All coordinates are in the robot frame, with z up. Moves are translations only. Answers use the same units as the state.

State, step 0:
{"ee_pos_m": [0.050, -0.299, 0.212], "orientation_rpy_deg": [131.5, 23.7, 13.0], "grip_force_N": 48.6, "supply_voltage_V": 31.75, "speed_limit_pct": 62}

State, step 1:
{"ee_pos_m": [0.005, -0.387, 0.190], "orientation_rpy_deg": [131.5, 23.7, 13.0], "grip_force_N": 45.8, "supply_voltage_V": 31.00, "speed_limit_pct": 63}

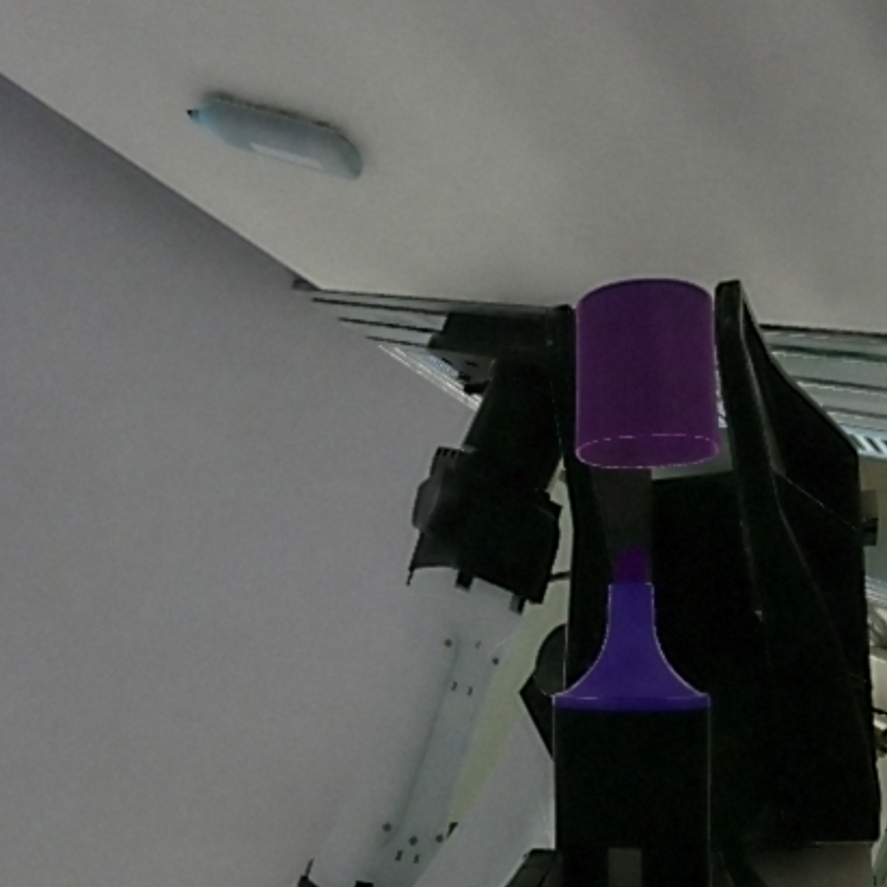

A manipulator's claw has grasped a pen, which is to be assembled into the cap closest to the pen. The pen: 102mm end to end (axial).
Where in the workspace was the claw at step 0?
[0.050, -0.299, 0.212]
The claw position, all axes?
[0.005, -0.387, 0.190]
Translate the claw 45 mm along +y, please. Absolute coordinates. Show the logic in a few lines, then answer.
Now at [0.005, -0.387, 0.190]
Move by [0.000, 0.045, 0.000]
x: 0.005 + 0.000 = 0.005
y: -0.387 + 0.045 = -0.342
z: 0.190 + 0.000 = 0.190
=> [0.005, -0.342, 0.190]
